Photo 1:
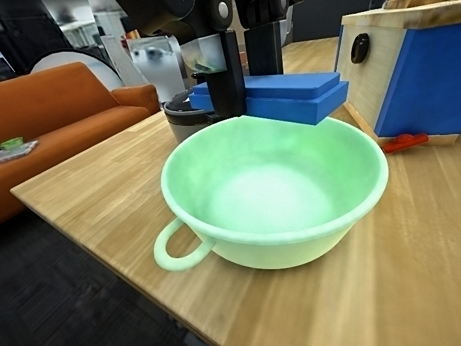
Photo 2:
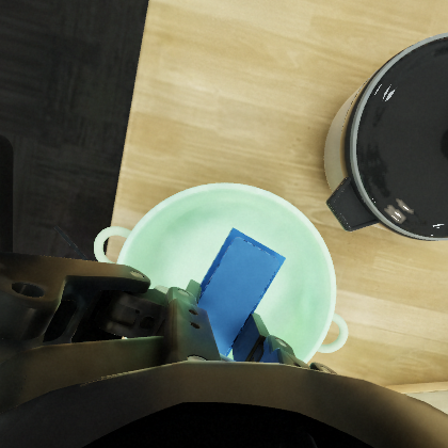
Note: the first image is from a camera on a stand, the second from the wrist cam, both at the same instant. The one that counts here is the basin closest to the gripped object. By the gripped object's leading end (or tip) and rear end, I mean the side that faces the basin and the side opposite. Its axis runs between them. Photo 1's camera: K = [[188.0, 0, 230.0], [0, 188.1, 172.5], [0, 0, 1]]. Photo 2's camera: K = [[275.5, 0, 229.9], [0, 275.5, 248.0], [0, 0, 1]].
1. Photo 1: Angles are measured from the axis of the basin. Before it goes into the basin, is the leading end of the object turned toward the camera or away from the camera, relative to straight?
toward
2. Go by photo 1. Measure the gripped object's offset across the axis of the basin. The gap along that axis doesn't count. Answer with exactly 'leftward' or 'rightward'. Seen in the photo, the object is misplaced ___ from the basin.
leftward
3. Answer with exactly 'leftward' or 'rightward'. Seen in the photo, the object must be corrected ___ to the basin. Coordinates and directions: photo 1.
rightward
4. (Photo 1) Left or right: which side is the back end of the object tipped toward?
Left
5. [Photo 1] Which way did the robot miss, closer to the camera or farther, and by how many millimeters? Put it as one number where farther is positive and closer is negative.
-5.2 mm
